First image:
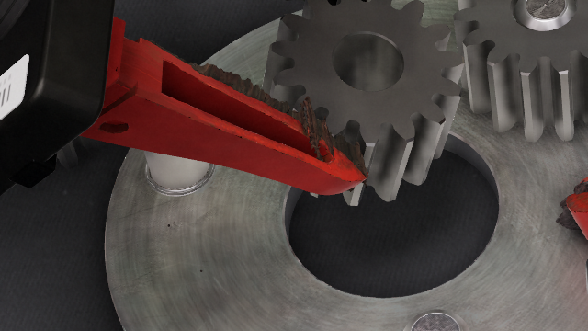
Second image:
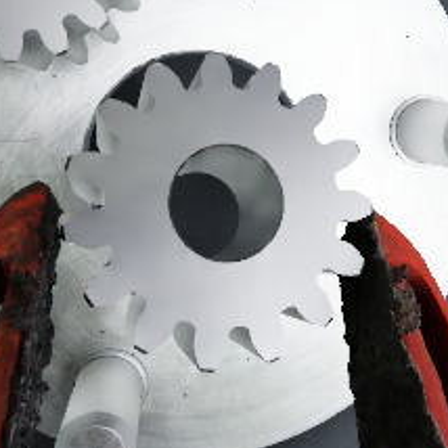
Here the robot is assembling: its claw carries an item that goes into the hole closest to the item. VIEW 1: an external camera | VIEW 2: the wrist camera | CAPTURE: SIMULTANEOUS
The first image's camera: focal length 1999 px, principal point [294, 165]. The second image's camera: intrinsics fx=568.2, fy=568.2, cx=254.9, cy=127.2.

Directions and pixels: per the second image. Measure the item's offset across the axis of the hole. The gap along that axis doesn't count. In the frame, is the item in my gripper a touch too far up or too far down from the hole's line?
down

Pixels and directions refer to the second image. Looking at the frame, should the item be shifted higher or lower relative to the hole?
Higher

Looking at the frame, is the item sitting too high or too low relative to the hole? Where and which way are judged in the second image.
Too low

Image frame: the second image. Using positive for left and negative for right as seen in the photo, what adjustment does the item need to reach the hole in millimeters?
-1.8 mm

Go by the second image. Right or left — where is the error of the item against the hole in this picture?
Left

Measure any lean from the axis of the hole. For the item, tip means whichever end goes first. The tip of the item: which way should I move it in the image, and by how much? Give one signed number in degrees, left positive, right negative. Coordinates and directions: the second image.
-6.7°

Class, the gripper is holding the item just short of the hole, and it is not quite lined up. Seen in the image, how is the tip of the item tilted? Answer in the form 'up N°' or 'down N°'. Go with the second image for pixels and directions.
down 14.9°

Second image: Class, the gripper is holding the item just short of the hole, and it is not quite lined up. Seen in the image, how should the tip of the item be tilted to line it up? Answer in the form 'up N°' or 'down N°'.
up 14.9°

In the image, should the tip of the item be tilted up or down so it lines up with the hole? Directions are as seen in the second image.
up
